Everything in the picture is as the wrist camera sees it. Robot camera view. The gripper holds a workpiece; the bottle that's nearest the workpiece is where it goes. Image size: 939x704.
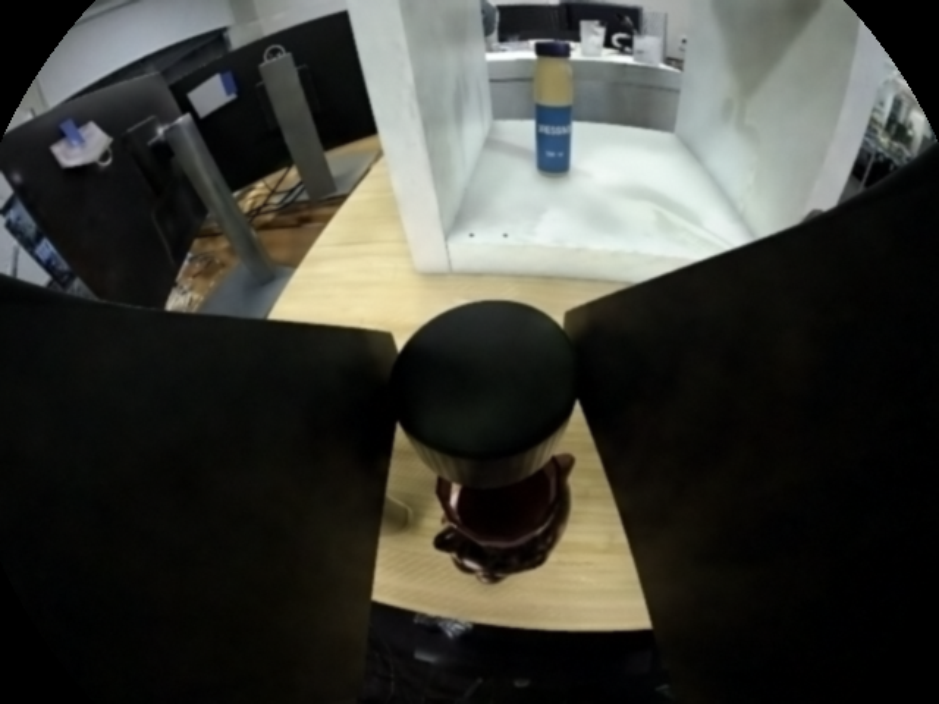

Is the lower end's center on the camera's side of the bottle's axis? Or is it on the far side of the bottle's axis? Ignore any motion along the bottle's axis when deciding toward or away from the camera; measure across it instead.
far side
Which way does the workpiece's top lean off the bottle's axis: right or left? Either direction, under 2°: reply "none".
none
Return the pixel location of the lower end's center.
(487, 409)
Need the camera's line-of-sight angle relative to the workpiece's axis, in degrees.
26°
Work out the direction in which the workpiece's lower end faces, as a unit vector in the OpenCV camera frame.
[0.10, 0.57, 0.81]
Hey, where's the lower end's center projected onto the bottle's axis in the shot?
(495, 459)
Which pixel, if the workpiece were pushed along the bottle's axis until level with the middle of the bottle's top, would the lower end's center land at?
(491, 437)
